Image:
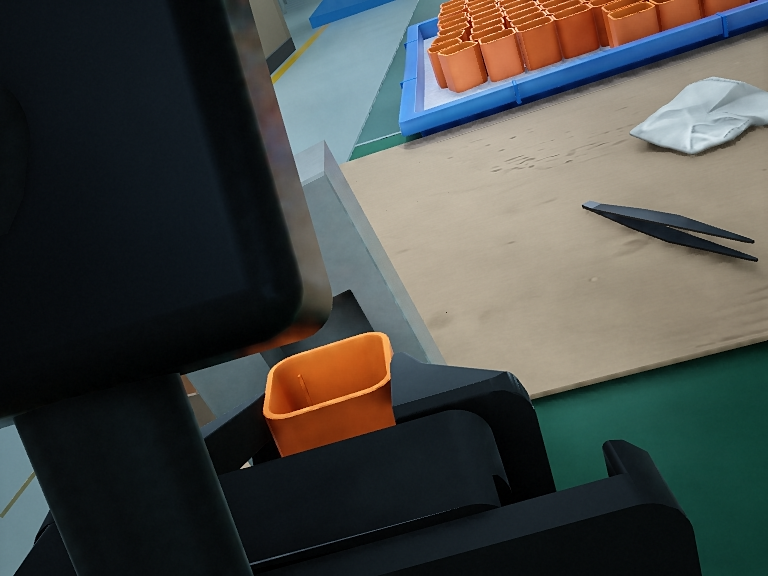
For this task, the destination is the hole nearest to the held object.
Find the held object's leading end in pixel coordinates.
(348, 400)
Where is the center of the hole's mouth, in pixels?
(329, 361)
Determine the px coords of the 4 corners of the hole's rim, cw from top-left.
(249, 337), (350, 288), (405, 384), (310, 429)
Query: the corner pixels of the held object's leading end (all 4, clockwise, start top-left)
(280, 358), (375, 328), (413, 440), (323, 467)
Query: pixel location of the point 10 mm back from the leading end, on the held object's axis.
(349, 419)
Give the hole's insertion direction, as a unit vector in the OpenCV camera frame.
[-0.07, -0.41, 0.91]
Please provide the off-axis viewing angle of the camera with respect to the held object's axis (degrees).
28°
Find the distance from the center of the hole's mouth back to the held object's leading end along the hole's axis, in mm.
25.8 mm
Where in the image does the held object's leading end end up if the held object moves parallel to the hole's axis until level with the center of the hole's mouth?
(346, 353)
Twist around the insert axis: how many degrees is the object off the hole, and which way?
10°, clockwise
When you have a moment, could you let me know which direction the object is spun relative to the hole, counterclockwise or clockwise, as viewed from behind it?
Clockwise
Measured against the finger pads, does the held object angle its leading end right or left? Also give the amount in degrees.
Left, 1°
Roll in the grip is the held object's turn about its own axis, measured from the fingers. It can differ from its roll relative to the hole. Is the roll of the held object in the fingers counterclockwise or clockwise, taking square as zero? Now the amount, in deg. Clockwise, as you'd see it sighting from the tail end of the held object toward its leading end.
Counterclockwise, 1°
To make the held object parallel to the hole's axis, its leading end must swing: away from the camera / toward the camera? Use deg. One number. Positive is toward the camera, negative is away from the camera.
4
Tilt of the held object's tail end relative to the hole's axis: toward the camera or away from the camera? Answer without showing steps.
Toward
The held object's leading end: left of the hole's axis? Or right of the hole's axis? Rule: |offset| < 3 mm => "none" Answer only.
Right
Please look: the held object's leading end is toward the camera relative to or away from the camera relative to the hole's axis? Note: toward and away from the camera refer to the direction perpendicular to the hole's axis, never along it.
Toward
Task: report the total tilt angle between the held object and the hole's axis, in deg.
4°
